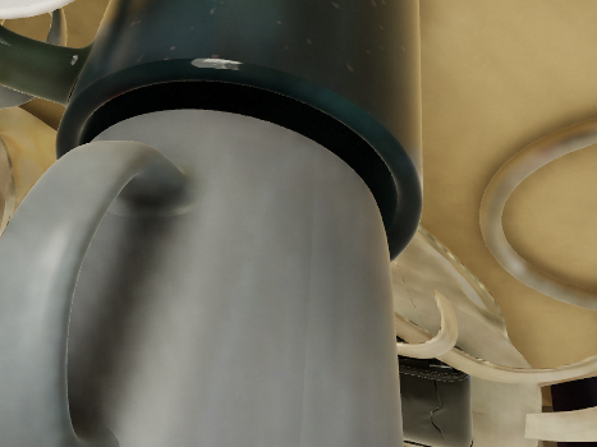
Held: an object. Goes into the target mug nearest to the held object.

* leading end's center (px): [224, 208]
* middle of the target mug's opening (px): [230, 197]
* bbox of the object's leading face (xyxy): [76, 106, 382, 290]
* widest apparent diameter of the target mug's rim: 337 px
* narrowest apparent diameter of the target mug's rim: 195 px
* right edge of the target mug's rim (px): [398, 234]
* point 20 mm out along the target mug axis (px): [216, 270]
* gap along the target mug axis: 7.0 mm
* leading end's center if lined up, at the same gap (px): [225, 221]
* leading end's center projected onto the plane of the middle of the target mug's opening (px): [229, 184]
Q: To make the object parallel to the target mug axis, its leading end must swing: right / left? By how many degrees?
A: 0°
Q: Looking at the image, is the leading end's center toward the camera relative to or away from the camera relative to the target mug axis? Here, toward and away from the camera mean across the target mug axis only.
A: toward
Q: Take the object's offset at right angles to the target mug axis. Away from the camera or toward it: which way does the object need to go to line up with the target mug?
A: away
